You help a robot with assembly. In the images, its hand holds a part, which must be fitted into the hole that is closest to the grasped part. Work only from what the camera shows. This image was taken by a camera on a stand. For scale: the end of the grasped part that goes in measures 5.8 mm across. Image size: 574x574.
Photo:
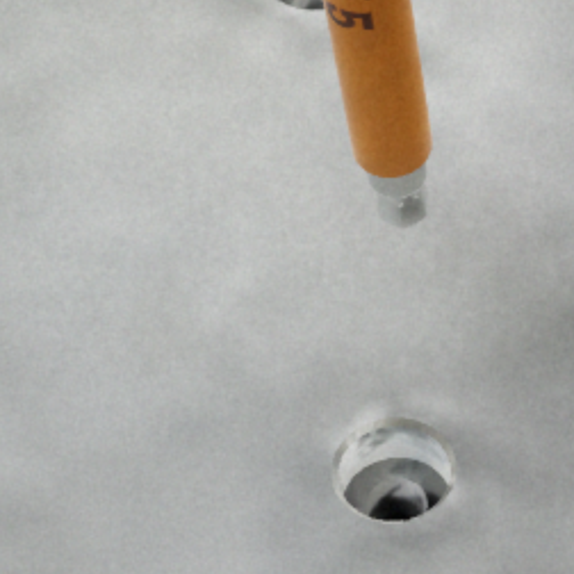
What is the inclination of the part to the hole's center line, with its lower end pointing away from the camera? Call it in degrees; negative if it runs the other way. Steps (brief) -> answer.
Lower end at [403, 211]
30 mm back along its center line: [372, 26]
If it were straight, that would be at [388, 4]
The difference has a component of 19.7 px toward the camera
At about 8.48 px/mm, that's 19.7 / 8.48 = 2.3 mm
Its top leans asin(2.3 / 30) = 4° that way, so its lower end points away from the camera
=> 4

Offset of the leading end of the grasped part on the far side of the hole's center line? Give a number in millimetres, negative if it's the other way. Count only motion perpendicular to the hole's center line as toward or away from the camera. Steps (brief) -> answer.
Lower end at [403, 211], hole at [393, 470]
Gap along the axis ≈ 31.0 mm
Pushed straight in, it lands at [417, 393]
Its miss has a component of 74.4 px away from the camera
Scale that way ≈ 7.88 px/mm
Offset = 74.4 / 7.88 = 9.4 mm
=> 9.4

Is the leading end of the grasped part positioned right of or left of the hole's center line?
right

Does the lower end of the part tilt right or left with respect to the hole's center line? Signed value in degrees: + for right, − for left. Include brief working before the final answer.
Lower end at [403, 211]
30 mm back along its center line: [372, 26]
If it were straight, that would be at [388, 4]
The difference has a component of 17.5 px left
At about 11.2 px/mm, that's 17.5 / 11.2 = 1.6 mm
Its top leans asin(1.6 / 30) = 3° that way, so its lower end points right
=> 3

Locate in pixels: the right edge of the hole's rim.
[451, 465]

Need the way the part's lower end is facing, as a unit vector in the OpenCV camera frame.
[0.08, 0.46, 0.89]

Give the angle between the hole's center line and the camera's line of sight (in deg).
34°

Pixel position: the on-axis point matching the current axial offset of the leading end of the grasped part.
[377, 292]
